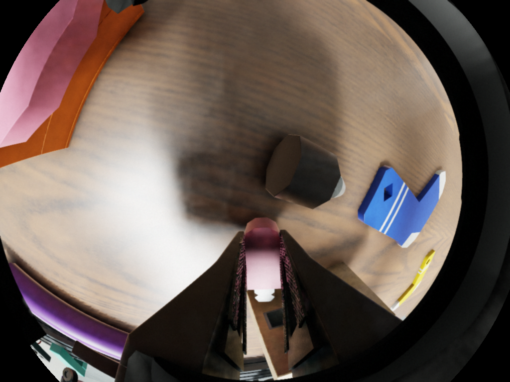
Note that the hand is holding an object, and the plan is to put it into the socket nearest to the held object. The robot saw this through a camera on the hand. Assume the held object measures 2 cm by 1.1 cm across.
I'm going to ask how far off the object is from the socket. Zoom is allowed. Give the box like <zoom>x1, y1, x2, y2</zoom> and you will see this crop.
<zoom>150, 180, 340, 370</zoom>
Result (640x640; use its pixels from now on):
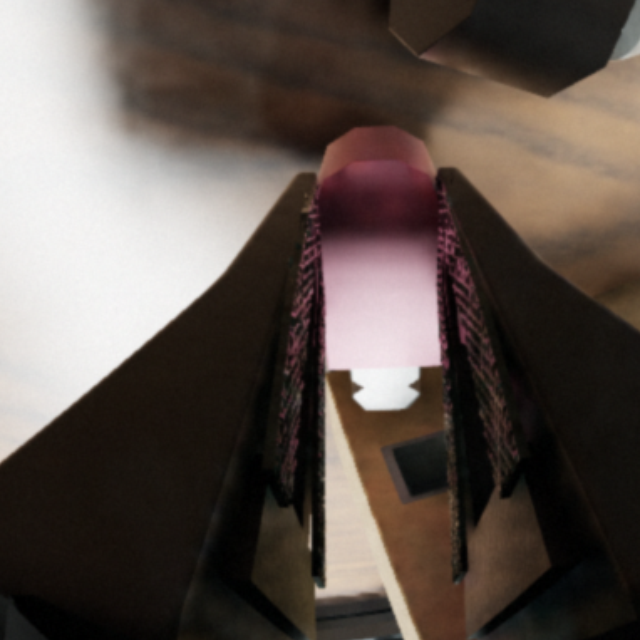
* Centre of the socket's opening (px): (451,457)
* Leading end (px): (386,401)
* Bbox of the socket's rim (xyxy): [391, 420, 513, 497]
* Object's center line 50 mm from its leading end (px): (377,193)
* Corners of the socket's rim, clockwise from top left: (391,449), (488,420), (513,463), (410,497)
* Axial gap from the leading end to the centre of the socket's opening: 10.1 mm
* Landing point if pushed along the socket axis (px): (387,428)
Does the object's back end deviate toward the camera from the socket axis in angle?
No
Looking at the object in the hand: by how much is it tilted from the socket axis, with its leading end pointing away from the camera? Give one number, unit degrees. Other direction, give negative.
-2
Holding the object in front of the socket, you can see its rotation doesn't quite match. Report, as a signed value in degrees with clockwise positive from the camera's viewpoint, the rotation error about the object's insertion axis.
+16 degrees
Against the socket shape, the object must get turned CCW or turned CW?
CCW
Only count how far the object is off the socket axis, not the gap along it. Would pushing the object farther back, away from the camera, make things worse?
Yes
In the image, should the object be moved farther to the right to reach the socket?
Yes
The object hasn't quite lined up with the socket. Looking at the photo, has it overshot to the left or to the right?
It has overshot to the left.
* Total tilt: 2 degrees
